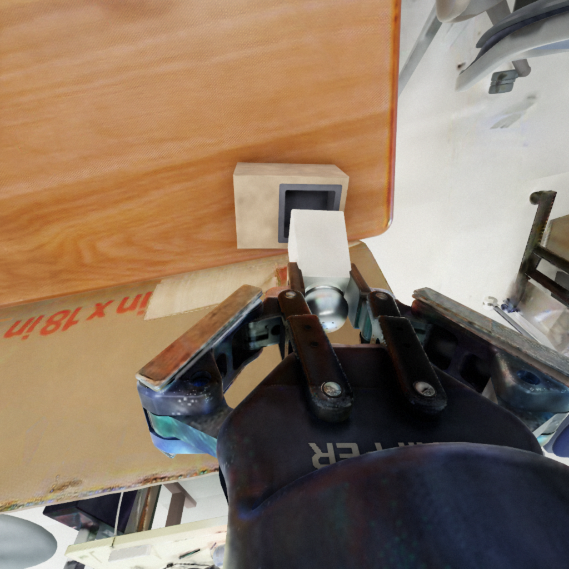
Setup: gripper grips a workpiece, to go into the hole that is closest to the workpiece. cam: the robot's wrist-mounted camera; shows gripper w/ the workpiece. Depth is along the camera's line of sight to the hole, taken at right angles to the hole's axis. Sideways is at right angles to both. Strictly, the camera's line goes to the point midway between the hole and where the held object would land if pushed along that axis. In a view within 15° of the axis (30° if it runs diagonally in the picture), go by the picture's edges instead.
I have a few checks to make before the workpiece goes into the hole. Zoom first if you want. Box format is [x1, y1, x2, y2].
[220, 130, 420, 330]
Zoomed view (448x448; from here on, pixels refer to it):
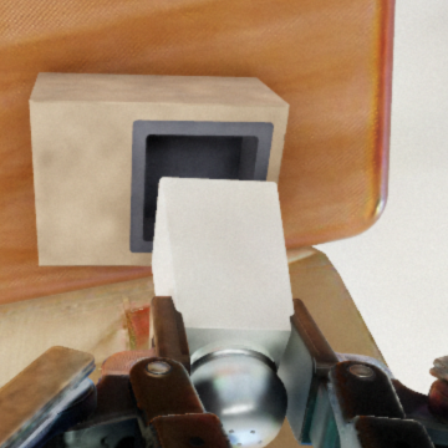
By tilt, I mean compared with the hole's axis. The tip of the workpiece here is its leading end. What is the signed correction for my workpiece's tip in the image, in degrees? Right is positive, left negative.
-10.0°
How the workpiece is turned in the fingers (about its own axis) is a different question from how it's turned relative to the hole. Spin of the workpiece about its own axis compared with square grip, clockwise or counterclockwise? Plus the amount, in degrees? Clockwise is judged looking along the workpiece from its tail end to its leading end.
1.0° clockwise
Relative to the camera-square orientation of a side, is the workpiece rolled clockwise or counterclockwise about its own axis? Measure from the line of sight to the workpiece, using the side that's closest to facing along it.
clockwise
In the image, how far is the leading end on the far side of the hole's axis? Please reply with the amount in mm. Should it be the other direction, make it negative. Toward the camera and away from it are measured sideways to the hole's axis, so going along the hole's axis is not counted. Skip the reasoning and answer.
6.9
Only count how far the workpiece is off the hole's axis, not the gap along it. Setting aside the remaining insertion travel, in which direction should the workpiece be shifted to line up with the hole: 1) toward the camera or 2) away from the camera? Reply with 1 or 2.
1
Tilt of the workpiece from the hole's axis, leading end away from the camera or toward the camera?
toward
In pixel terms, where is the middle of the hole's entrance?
(198, 190)
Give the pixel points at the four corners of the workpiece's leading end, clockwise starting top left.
(159, 175), (277, 180), (254, 268), (151, 264)
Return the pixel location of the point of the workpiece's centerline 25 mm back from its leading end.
(217, 280)
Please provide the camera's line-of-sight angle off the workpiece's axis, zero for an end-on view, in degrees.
39.5
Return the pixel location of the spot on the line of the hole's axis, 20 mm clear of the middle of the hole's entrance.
(208, 213)
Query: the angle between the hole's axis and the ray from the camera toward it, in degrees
21.1
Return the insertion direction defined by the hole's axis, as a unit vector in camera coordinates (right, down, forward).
[-0.08, -0.54, 0.84]
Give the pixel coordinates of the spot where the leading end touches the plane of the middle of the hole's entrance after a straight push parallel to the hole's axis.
(203, 210)
